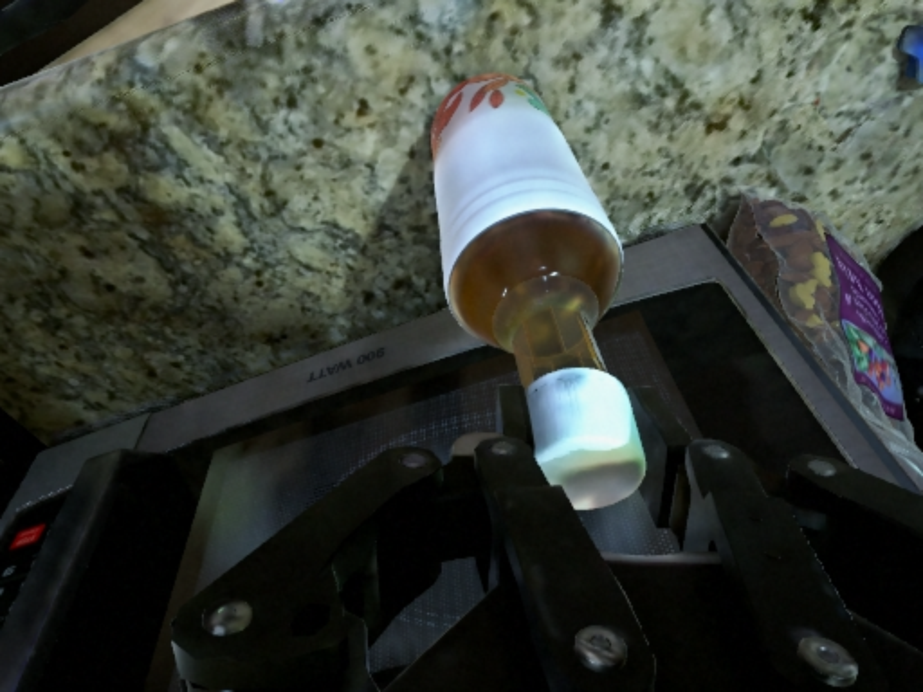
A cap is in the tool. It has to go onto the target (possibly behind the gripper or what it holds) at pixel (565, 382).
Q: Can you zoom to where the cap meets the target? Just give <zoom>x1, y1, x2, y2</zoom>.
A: <zoom>440, 300, 640, 500</zoom>
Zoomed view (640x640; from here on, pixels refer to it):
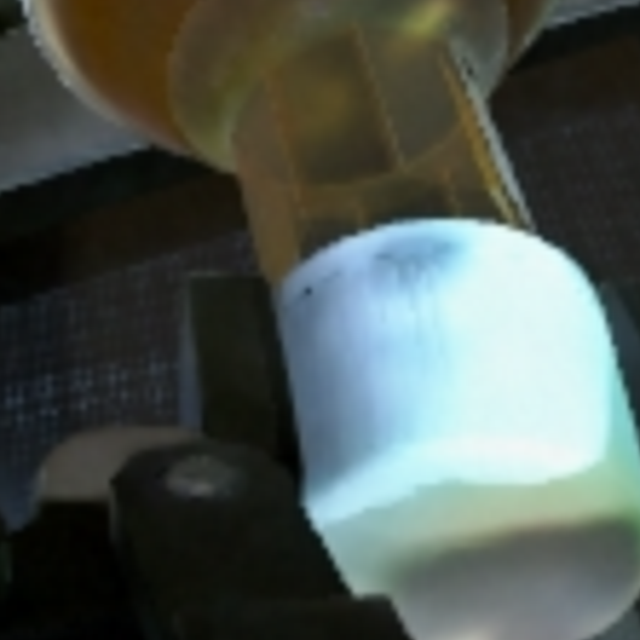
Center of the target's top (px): (402, 267)
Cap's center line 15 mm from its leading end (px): (448, 480)
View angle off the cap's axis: 48 deg
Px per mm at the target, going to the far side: 7.6
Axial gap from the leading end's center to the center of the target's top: 9.6 mm
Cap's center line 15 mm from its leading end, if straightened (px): (469, 478)
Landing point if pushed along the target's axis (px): (403, 267)

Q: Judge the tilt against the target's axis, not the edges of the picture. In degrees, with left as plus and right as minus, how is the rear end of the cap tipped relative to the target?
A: +6°

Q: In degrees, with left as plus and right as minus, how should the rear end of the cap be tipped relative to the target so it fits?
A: -6°
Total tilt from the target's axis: 7 deg
